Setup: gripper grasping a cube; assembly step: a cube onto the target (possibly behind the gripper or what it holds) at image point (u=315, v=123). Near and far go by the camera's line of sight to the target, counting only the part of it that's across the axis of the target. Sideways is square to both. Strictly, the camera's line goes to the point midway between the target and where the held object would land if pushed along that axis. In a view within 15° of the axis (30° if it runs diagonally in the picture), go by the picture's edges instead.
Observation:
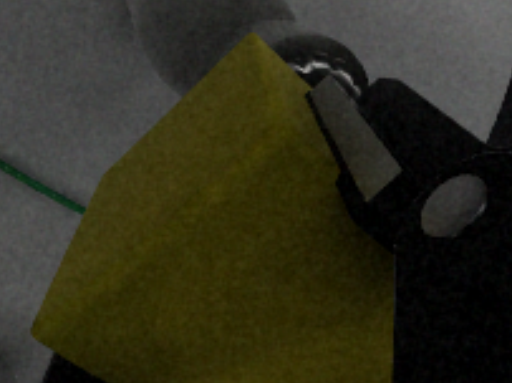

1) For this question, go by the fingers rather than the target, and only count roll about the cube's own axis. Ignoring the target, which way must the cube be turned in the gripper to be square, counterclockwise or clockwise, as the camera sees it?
It must be turned clockwise in the gripper.

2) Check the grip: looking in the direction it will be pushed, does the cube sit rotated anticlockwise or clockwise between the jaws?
It sits rotated anticlockwise between the jaws.

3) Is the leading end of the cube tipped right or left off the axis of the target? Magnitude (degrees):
10.4 degrees right

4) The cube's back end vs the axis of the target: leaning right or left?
Left

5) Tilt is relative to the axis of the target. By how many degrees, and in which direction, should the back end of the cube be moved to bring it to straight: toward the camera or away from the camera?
11.4°, away from the camera

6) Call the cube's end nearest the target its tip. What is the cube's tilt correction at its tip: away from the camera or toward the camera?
The tip needs 11.4° toward the camera.
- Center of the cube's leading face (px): (250, 178)
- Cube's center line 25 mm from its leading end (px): (258, 244)
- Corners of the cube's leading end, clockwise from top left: (100, 176), (251, 28), (394, 168), (249, 287)
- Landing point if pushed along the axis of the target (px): (237, 157)
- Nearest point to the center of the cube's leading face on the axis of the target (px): (334, 139)
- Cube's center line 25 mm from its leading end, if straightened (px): (293, 244)
